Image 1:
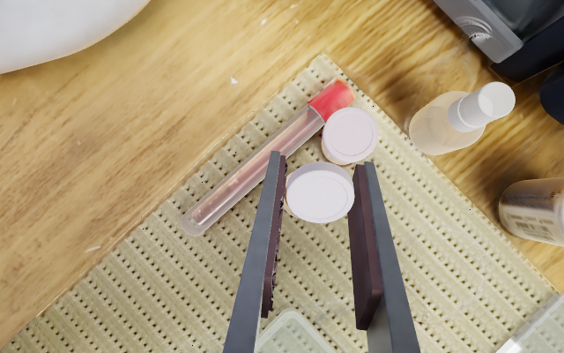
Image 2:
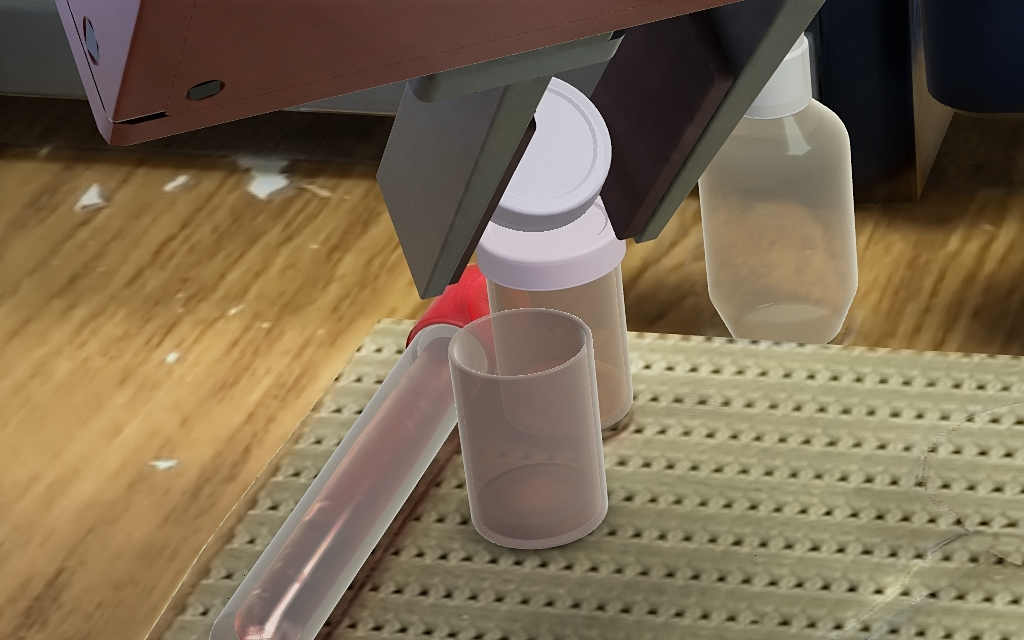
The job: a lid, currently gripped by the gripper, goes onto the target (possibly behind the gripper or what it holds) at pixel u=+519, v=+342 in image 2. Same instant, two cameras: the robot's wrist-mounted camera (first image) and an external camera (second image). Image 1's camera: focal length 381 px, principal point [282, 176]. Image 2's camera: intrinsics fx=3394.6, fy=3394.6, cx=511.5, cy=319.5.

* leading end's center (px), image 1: [319, 188]
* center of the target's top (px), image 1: [304, 193]
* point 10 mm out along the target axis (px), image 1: [304, 193]
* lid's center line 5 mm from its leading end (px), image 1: [320, 197]
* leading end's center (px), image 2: [524, 159]
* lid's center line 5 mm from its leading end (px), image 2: [531, 143]
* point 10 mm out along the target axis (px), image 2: [512, 282]
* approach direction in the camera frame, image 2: [0.10, 0.87, 0.48]
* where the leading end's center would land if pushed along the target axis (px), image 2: [544, 327]
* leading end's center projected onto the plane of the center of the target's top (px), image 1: [315, 190]
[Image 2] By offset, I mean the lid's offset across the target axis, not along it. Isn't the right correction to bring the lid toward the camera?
Yes
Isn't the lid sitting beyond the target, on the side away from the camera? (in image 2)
Yes
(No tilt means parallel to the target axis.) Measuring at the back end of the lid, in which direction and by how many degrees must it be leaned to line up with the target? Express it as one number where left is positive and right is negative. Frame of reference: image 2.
+15°
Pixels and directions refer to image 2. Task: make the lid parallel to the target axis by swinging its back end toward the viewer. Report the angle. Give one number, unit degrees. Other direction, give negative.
-37
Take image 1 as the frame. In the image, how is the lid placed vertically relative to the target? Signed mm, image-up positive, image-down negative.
+1 mm
